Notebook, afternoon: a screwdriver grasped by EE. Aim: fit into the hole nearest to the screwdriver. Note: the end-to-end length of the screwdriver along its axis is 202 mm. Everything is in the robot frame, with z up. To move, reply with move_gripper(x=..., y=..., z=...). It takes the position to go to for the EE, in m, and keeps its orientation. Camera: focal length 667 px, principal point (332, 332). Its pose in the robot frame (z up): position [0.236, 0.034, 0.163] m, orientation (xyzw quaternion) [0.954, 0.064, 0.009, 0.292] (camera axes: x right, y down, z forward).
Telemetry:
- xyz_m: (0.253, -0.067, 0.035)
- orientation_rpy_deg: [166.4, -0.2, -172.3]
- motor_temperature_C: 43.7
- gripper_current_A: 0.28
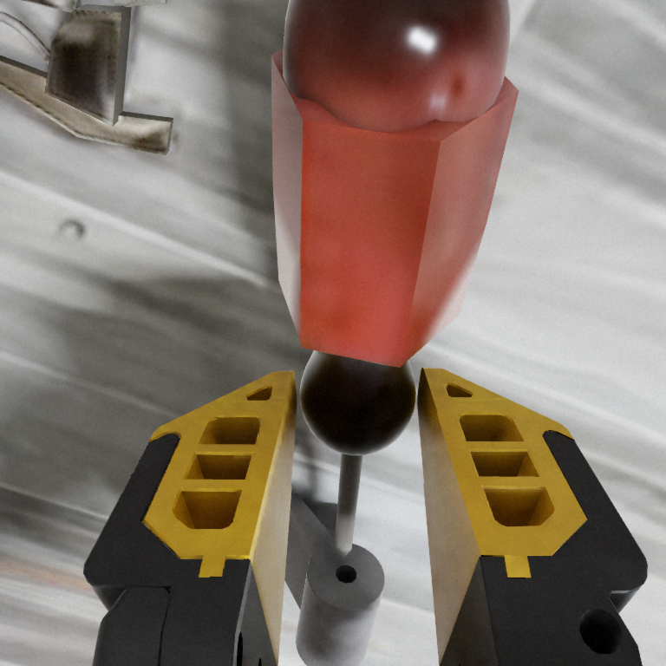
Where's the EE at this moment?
(0.253, -0.067, 0.035)
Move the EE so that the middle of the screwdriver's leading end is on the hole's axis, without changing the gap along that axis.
move_gripper(x=0.255, y=-0.067, z=0.042)
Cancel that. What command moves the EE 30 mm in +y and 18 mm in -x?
move_gripper(x=0.235, y=-0.037, z=0.035)
